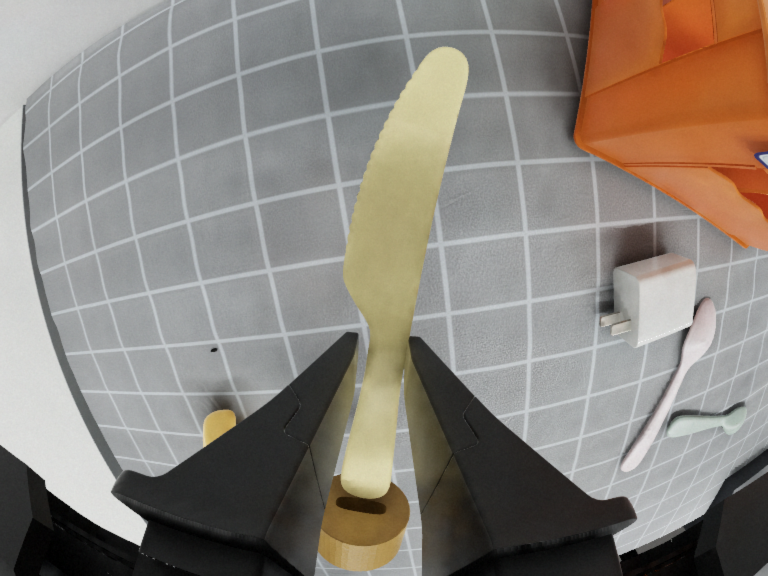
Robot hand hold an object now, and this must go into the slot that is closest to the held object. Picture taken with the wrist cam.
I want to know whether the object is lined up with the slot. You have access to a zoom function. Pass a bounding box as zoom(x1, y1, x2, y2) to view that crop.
zoom(240, 336, 480, 576)
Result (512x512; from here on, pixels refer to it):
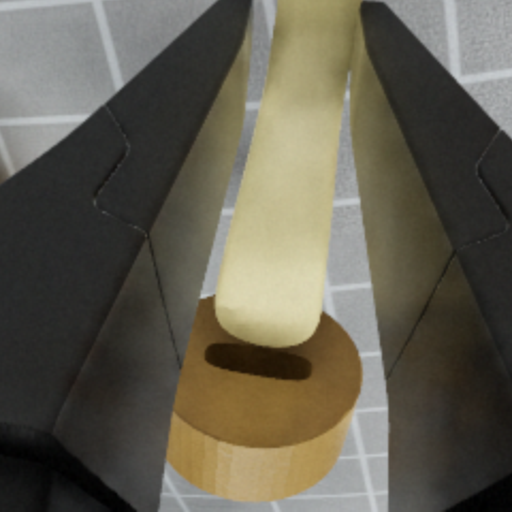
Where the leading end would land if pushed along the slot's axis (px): (261, 348)
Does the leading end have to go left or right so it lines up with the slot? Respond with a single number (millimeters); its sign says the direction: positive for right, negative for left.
0
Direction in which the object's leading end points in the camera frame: [-0.12, 0.91, 0.40]
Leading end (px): (262, 341)
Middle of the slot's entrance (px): (258, 361)
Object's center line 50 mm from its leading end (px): (283, 199)
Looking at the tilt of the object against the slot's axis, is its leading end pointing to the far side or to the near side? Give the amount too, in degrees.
Far side, 8.1 degrees
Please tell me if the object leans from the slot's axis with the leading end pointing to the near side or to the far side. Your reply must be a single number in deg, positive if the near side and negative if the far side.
-8.1
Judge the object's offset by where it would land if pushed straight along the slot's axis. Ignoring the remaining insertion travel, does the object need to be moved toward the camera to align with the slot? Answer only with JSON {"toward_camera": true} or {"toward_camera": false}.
{"toward_camera": true}
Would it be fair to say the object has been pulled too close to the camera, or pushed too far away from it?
pushed
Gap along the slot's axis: 3 mm
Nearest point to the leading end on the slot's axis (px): (259, 354)
